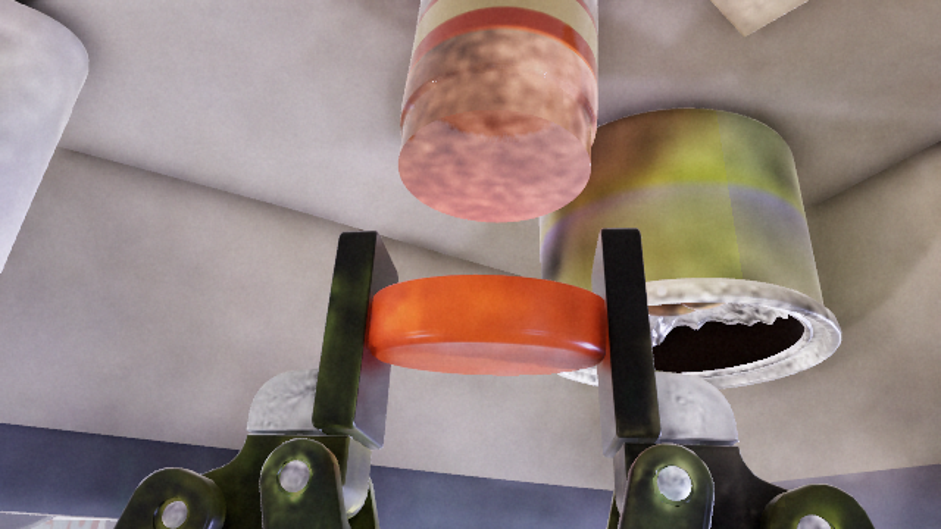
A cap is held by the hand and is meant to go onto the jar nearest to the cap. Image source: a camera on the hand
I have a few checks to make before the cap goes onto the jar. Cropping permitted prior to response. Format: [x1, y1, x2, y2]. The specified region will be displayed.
[320, 60, 720, 460]
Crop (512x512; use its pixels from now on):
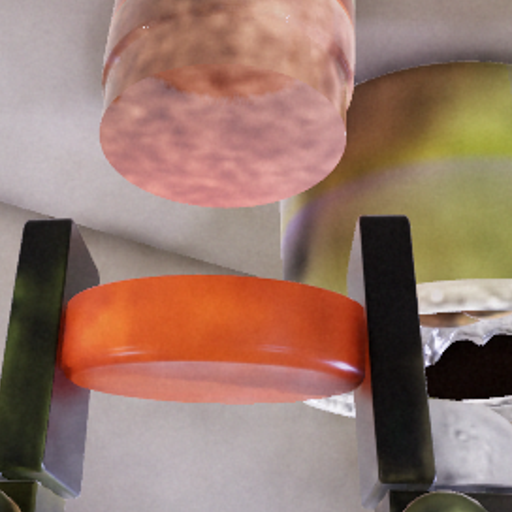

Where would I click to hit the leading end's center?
(215, 314)

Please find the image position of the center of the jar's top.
(220, 145)

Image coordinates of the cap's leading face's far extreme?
(213, 343)

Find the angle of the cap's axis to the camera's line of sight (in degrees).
76.7°

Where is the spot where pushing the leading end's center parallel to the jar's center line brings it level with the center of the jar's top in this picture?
(222, 147)

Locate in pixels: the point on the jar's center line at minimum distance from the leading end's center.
(213, 313)

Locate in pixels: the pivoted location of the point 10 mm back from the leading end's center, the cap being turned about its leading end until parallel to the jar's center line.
(212, 380)

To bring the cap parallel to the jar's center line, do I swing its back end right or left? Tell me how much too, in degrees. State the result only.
left, 1.1°

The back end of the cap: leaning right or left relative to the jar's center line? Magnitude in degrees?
right, 1.1°

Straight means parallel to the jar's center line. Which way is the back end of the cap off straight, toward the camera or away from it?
Away from the camera, by 9.1°.

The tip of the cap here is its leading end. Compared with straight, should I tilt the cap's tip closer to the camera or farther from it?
Farther from the camera.
